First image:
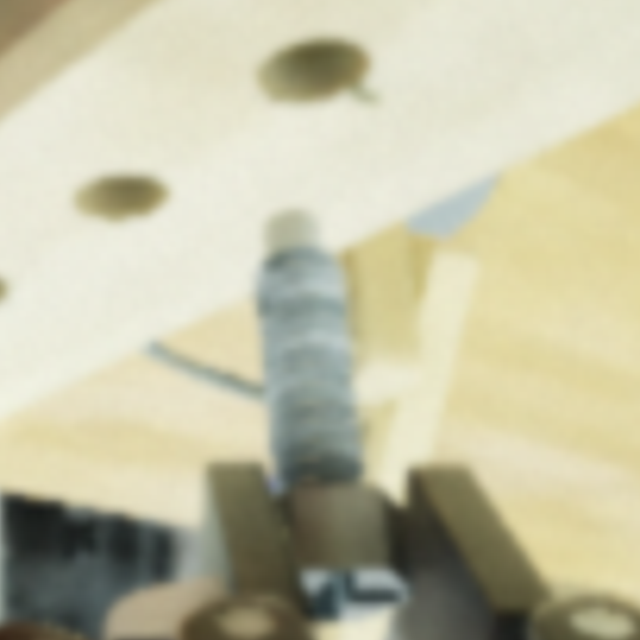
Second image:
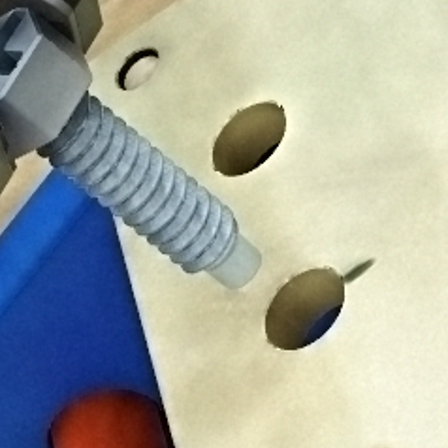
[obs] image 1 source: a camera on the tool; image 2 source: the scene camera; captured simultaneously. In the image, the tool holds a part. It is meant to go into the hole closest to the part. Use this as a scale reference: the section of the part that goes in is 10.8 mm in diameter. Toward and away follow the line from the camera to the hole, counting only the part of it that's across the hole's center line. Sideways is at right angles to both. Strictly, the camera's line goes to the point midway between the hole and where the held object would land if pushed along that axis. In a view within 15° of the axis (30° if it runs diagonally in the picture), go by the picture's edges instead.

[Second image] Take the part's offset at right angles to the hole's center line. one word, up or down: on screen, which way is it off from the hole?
down
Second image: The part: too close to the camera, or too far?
Too close
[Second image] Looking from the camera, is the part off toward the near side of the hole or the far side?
Near side
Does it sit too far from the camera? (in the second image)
No.
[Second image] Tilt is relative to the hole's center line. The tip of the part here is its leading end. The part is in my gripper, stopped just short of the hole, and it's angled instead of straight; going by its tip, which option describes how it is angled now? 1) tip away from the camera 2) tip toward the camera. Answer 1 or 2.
2
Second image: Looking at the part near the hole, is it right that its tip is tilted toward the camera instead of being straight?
Yes
